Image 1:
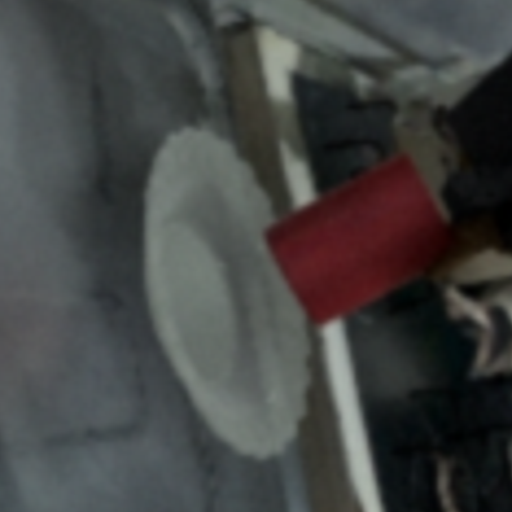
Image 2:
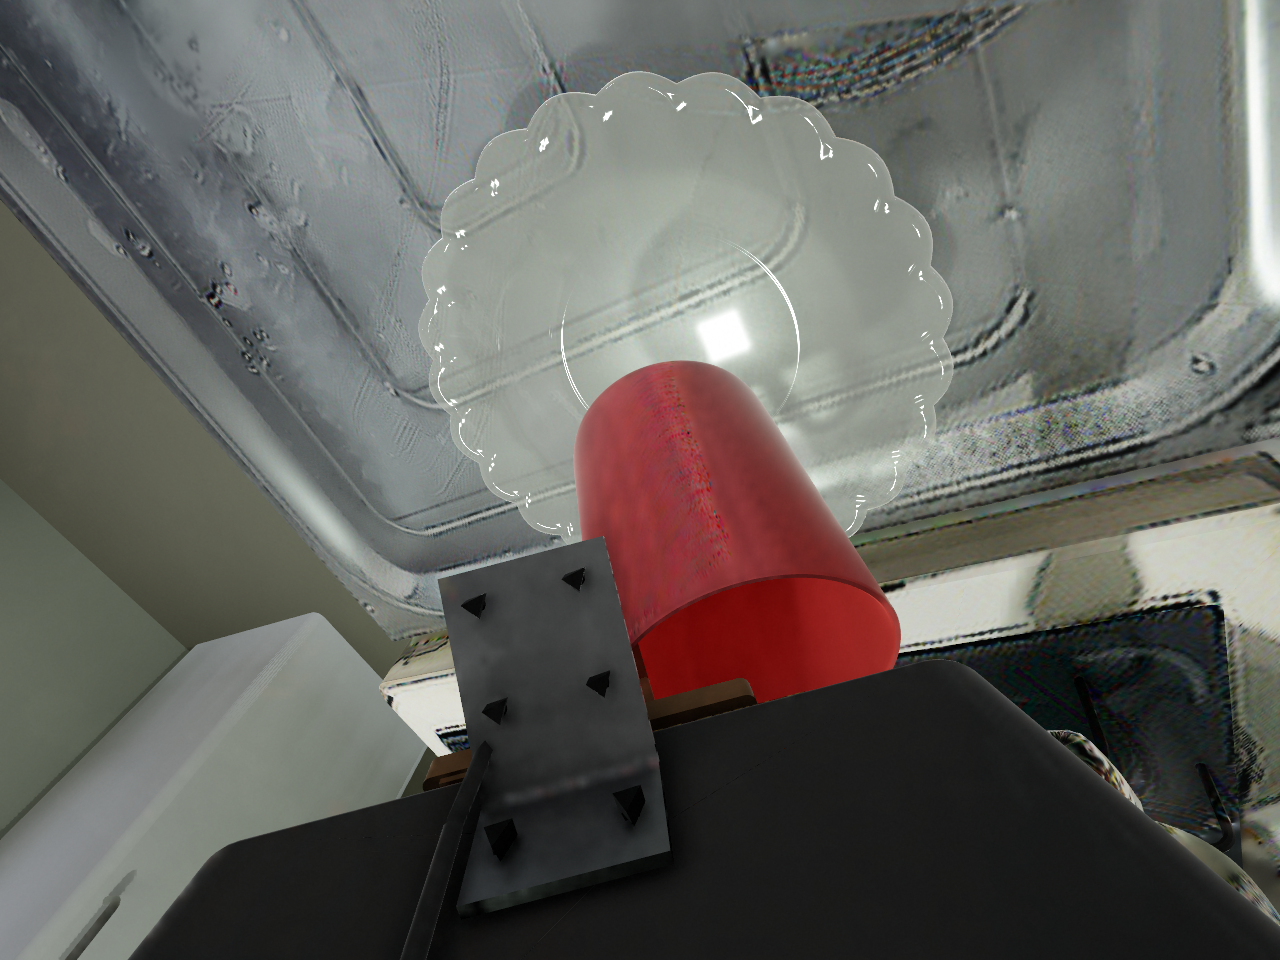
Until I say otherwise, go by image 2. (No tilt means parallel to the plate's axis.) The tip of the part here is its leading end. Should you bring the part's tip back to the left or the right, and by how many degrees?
The right, 21.5°
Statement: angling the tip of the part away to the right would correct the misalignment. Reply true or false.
true
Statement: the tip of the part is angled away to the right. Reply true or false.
false
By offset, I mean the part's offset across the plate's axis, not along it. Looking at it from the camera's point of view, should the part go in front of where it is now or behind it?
front
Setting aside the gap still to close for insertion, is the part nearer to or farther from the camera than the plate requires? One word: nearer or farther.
farther
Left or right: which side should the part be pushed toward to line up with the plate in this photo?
left
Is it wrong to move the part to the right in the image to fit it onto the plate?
Yes
